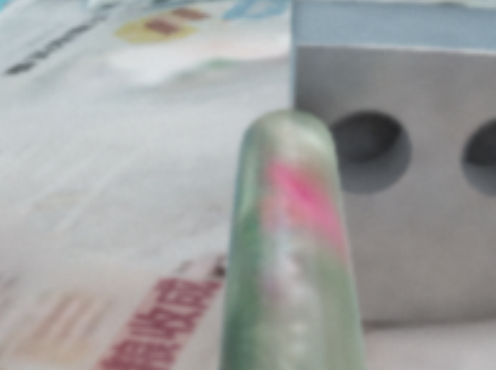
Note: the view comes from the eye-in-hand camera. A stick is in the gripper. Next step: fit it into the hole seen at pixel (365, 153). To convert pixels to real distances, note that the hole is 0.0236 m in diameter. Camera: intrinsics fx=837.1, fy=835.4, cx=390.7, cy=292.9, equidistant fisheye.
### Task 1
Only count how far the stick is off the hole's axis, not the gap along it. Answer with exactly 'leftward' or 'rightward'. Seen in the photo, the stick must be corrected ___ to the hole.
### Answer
rightward

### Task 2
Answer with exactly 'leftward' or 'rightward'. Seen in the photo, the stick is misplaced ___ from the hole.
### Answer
leftward

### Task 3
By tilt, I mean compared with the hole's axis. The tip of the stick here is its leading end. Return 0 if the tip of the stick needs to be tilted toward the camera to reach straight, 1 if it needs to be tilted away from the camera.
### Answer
0

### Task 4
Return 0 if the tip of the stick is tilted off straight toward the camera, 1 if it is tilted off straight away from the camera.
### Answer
1

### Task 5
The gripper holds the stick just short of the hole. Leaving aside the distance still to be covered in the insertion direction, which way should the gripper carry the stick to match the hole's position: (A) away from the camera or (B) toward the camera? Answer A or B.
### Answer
A

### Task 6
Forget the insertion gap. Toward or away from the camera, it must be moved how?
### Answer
Away from the camera

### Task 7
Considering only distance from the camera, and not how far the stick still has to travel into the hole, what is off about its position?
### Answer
It is too close to the camera
